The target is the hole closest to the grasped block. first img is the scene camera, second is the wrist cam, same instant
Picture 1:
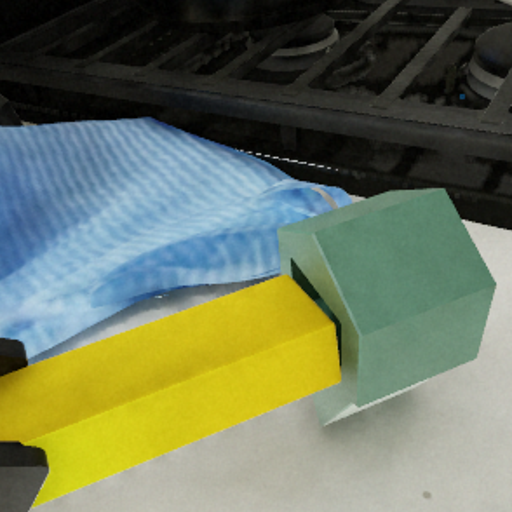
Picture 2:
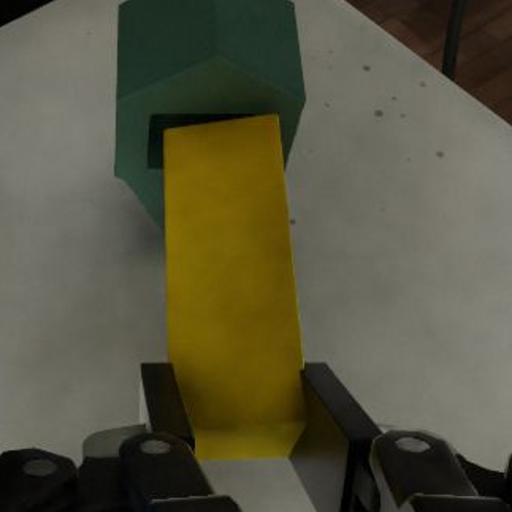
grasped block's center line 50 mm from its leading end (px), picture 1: (124, 397)

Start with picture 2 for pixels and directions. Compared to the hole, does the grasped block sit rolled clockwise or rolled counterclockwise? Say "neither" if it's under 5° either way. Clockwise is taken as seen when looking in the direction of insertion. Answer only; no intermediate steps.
counterclockwise

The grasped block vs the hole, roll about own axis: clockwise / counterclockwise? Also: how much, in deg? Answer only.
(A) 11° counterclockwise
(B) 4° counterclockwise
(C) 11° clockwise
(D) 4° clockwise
A
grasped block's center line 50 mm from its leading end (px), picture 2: (231, 311)

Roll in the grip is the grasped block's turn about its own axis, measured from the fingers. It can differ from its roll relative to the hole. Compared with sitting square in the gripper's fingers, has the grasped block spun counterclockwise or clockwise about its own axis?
counterclockwise
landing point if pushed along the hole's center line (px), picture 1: (322, 321)

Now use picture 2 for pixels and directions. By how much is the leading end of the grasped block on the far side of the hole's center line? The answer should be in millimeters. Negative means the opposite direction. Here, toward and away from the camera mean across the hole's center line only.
-0.4
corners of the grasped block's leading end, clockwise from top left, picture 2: (162, 127), (278, 111), (277, 163), (171, 177)
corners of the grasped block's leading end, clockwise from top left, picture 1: (287, 271), (336, 322), (343, 382), (297, 326)
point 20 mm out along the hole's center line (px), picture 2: (206, 203)
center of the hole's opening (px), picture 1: (315, 314)
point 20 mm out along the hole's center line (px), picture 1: (244, 340)
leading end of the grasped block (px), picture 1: (314, 324)
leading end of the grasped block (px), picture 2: (221, 146)
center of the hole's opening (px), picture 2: (204, 142)
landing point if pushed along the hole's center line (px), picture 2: (221, 139)

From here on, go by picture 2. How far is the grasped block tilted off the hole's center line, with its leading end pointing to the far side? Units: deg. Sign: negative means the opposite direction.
0
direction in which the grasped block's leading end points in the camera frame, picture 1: [0.92, -0.34, 0.20]
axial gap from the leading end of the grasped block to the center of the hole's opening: 2.3 mm
